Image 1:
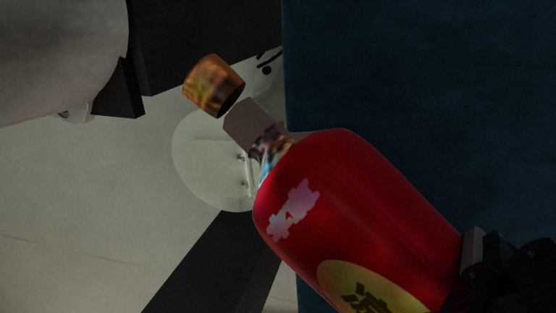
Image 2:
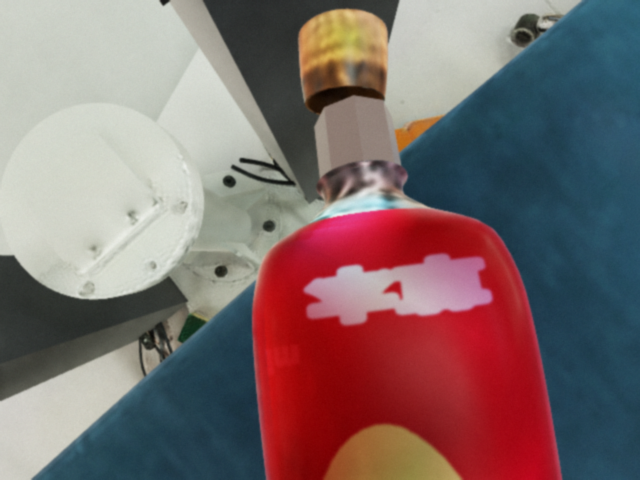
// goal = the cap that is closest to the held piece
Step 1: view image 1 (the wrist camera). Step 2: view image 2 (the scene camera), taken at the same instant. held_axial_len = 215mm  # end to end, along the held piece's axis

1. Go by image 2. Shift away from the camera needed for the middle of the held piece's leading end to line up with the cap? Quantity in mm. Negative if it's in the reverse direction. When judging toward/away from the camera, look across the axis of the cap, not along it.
9.6
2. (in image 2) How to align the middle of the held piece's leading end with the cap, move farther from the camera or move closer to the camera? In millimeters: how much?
9.6 mm farther
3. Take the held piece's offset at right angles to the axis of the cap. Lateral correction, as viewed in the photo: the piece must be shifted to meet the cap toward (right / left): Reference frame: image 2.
Left
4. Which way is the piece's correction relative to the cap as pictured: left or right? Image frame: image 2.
Left
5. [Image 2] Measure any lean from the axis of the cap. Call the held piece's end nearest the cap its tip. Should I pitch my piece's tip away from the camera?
No.
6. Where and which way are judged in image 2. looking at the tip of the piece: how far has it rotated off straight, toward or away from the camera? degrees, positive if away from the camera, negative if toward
+17°
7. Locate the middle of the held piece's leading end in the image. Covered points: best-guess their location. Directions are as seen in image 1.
[239, 114]
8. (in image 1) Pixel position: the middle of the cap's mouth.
[230, 100]
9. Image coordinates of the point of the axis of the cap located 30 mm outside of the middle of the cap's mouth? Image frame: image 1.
[270, 133]
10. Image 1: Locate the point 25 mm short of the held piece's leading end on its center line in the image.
[269, 144]
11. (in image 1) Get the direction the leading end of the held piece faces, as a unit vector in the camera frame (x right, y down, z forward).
[-0.69, -0.68, 0.24]
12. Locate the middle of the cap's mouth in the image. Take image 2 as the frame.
[344, 102]
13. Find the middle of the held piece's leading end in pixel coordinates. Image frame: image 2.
[353, 121]
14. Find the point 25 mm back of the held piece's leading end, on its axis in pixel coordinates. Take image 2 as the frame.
[362, 191]
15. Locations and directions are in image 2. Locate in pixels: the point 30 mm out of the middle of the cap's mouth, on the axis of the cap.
[347, 188]
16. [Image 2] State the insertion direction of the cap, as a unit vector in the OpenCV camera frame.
[-0.03, -1.00, 0.03]
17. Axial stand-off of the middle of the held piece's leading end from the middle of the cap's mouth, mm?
10.1 mm
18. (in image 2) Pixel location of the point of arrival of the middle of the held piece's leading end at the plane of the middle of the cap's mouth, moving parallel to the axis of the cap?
[352, 90]
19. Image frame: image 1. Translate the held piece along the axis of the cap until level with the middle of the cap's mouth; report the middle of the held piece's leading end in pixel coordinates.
[225, 102]
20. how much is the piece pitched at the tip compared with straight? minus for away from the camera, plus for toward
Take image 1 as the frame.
-17°
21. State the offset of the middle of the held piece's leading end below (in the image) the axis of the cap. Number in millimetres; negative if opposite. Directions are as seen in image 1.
2.9
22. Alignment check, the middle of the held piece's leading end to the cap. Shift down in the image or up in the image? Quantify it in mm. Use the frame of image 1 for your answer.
2.9 mm up
